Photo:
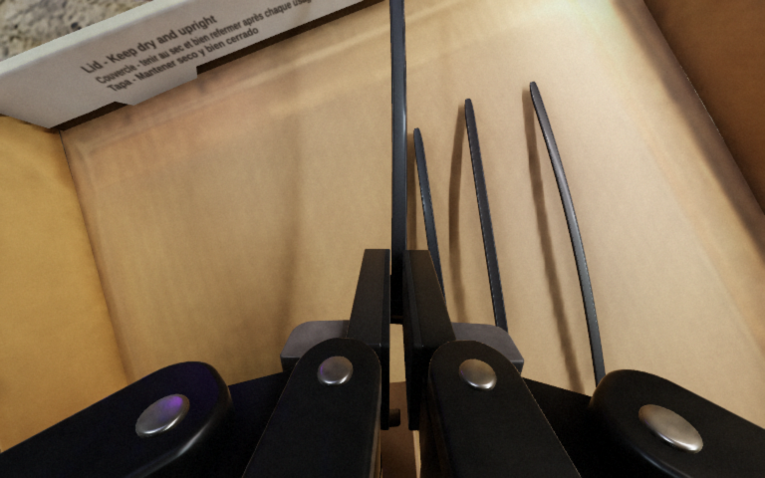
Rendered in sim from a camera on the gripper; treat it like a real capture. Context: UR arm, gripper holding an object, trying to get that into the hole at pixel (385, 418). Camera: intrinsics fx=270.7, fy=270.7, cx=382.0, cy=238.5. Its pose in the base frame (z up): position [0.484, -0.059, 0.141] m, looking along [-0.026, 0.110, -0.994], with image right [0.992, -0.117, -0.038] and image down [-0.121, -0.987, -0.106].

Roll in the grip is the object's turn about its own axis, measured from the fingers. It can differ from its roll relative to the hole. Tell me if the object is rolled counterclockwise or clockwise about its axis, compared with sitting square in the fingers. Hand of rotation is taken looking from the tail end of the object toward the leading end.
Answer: Clockwise
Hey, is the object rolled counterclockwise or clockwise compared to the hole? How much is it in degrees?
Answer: Clockwise, 10°
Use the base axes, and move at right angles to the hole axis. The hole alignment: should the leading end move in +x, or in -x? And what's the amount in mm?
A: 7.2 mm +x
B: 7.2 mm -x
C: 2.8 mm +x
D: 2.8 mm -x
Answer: B
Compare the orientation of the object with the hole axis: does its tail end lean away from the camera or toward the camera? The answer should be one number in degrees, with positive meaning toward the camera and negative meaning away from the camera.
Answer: -8
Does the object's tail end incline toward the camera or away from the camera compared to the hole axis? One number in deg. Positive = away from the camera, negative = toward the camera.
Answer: 8
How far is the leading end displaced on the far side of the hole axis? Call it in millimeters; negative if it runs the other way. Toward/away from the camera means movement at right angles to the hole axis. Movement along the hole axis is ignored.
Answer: 0.2
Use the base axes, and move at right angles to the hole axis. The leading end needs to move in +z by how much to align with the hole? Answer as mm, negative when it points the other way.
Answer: 0.6
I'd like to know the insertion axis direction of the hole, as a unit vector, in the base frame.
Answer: [0.00, -0.98, -0.22]
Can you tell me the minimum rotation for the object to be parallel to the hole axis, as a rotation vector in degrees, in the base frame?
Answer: [9, -1, 6]
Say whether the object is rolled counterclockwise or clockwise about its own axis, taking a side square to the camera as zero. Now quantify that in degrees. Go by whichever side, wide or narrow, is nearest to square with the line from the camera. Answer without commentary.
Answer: Clockwise, 10°
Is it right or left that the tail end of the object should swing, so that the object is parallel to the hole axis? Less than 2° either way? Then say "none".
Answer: Left
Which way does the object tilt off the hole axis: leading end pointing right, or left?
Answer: Left
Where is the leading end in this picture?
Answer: x=397, y=323
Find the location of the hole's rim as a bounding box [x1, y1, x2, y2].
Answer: [369, 408, 400, 428]
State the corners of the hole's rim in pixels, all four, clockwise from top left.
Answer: x=371, y=410, x=400, y=408, x=400, y=426, x=369, y=428
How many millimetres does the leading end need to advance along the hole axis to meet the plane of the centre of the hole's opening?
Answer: 28.9 mm
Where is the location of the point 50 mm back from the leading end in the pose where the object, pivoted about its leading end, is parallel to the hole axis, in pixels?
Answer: x=376, y=146
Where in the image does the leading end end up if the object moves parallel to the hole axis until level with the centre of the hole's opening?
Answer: x=409, y=414
